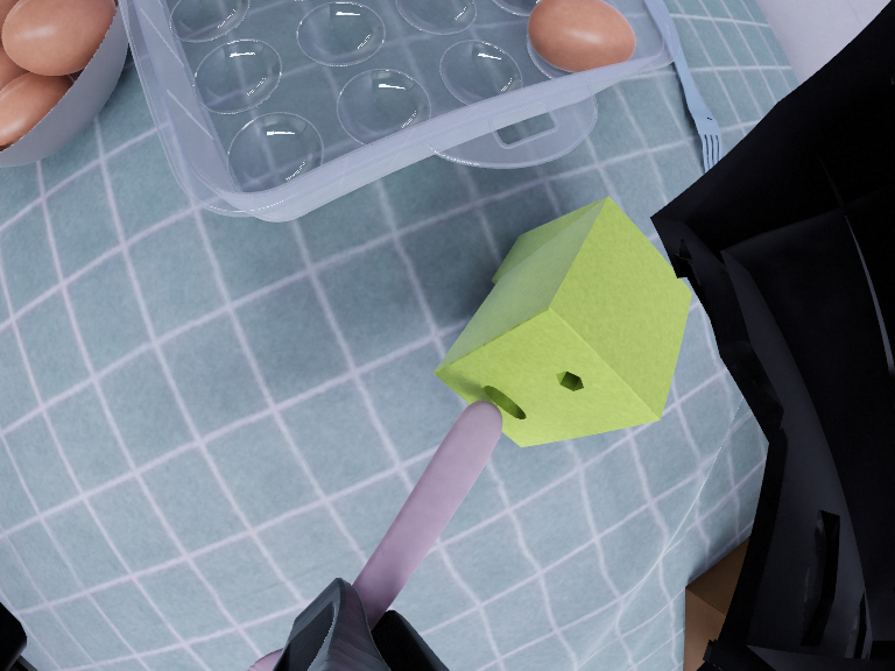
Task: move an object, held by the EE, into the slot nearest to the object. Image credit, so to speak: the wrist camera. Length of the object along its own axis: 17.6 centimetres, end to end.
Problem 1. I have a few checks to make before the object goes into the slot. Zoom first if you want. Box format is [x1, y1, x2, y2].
[400, 350, 590, 540]
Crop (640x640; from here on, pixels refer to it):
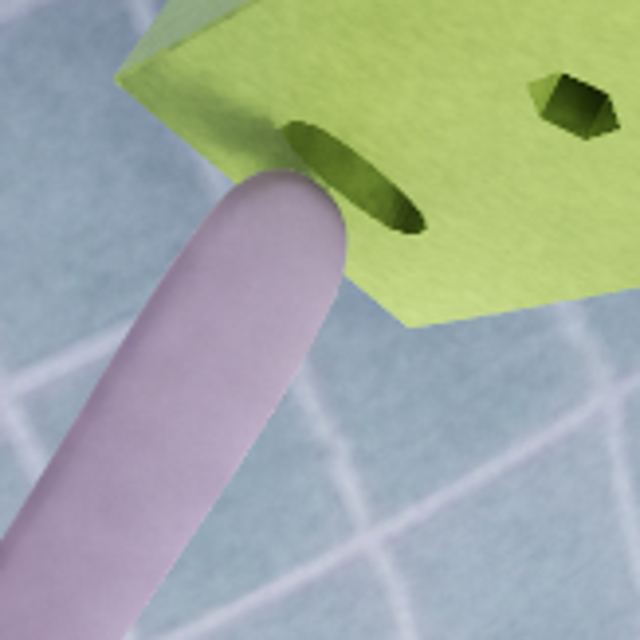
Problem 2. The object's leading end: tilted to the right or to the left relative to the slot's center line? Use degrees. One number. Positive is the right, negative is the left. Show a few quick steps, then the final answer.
Leading end at (316, 184)
50 mm back along its center line: (41, 606)
If it were straight, that would be at (48, 610)
The difference has a component of 8.1 px to the left
At about 11.33 px/mm, that's 8.1 / 11.33 = 0.7 mm
Its rear end leans asin(0.7 / 50) = 1° that way, so its leading end points to the right
Answer: +1
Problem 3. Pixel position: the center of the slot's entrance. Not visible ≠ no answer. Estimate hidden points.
(355, 179)
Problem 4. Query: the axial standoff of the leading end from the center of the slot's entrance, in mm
2.6
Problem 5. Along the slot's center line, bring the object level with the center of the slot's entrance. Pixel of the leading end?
(327, 164)
